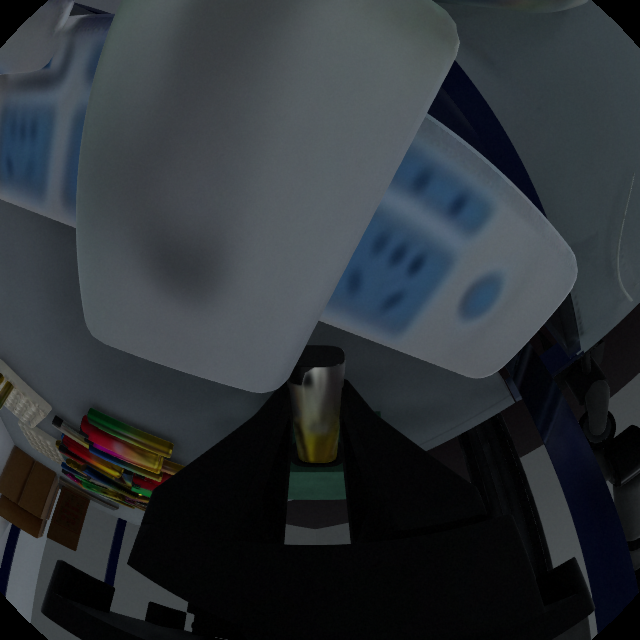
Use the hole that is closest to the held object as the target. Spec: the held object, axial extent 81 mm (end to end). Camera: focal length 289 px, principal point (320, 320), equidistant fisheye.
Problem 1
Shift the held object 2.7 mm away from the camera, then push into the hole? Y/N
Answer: Yes. It's already straight, so go ahead.
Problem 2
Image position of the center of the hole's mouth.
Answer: (317, 453)
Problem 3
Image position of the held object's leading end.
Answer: (317, 455)
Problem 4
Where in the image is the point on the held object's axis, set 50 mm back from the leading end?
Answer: (316, 406)
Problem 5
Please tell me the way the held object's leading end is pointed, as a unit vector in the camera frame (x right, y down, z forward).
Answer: [0.01, 0.78, 0.62]
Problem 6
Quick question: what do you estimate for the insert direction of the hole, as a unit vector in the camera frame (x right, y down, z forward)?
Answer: [0.02, 0.78, 0.62]
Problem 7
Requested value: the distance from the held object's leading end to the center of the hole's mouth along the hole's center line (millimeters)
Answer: 2.5 mm
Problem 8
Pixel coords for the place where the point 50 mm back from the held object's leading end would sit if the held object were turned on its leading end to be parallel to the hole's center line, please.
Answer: (313, 405)
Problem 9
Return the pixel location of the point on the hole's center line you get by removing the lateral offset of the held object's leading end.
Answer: (317, 451)
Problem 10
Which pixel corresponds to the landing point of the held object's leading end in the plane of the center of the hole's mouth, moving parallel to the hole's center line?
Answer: (317, 457)
